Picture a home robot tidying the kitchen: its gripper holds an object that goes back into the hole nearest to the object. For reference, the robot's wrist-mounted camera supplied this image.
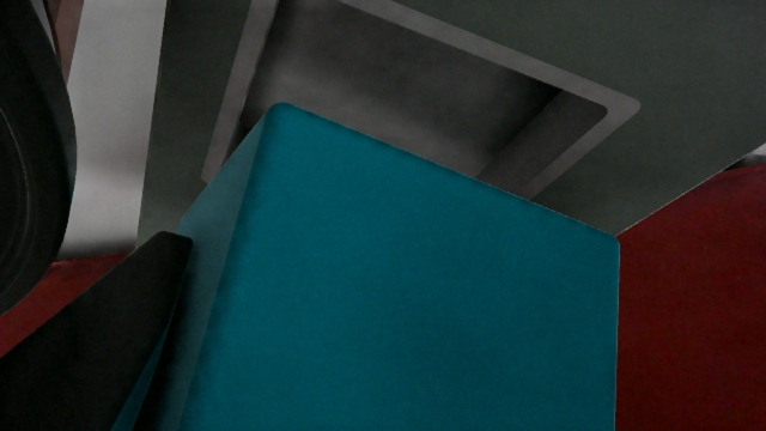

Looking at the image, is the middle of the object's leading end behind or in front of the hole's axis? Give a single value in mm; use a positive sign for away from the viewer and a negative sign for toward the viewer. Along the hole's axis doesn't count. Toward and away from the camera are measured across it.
-3

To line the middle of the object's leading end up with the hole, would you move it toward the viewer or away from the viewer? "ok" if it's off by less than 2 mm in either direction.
Away

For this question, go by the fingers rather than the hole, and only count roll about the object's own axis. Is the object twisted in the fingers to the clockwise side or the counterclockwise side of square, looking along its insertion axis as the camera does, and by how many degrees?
the clockwise side, 7 degrees

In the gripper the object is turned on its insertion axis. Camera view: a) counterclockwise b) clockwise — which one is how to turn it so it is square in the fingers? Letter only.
a

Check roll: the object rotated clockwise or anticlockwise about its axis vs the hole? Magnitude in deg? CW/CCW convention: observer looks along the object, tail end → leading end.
8 degrees clockwise

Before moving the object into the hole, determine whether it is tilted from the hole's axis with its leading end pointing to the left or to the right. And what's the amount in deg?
1 degree right

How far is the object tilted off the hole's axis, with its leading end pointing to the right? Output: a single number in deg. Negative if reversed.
1

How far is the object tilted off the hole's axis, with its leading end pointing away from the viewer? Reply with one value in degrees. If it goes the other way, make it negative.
-11

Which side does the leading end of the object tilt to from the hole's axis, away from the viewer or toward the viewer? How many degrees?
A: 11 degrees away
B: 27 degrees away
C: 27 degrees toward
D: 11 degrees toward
D

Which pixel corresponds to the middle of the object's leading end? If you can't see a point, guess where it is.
(372, 222)

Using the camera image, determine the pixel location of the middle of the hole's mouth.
(385, 148)

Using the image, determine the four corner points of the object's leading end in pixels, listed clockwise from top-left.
(280, 80), (624, 235), (419, 292), (183, 211)

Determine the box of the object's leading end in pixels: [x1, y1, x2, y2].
[183, 80, 624, 292]

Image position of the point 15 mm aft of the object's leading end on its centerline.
(348, 338)

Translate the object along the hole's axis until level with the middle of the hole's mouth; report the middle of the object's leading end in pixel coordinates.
(389, 135)
